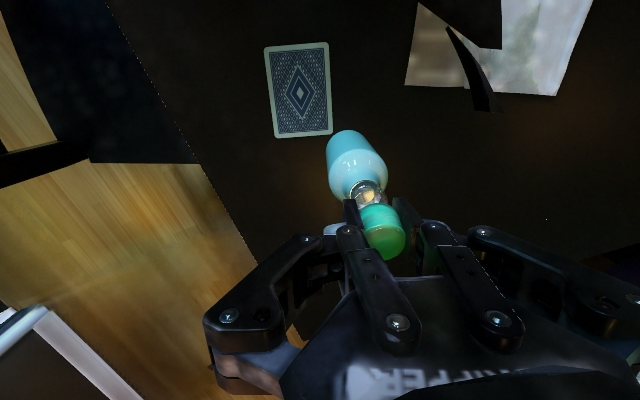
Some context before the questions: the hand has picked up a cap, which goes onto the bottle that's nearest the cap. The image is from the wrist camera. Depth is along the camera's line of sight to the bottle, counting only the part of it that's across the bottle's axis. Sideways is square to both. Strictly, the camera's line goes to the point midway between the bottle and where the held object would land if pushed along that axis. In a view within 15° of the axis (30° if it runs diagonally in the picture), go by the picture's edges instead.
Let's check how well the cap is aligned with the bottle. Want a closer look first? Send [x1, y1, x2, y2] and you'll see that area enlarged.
[330, 160, 430, 260]
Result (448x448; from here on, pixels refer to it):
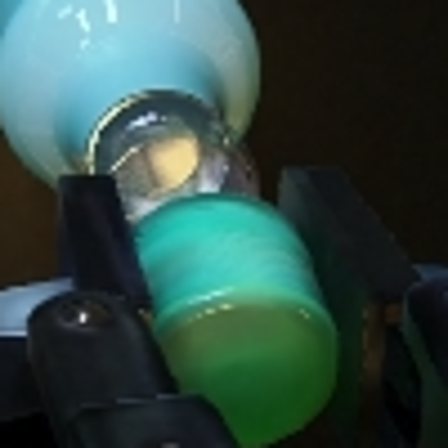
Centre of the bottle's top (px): (193, 249)
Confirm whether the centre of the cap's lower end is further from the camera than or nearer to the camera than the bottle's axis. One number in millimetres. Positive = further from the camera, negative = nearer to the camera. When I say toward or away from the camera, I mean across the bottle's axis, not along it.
1.8
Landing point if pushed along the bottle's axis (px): (199, 260)
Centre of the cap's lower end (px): (205, 275)
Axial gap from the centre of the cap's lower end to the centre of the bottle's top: 4.1 mm
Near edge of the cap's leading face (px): (173, 197)
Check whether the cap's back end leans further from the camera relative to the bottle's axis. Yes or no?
Yes
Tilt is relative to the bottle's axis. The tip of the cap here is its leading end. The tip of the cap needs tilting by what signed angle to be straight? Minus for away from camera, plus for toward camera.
-7°
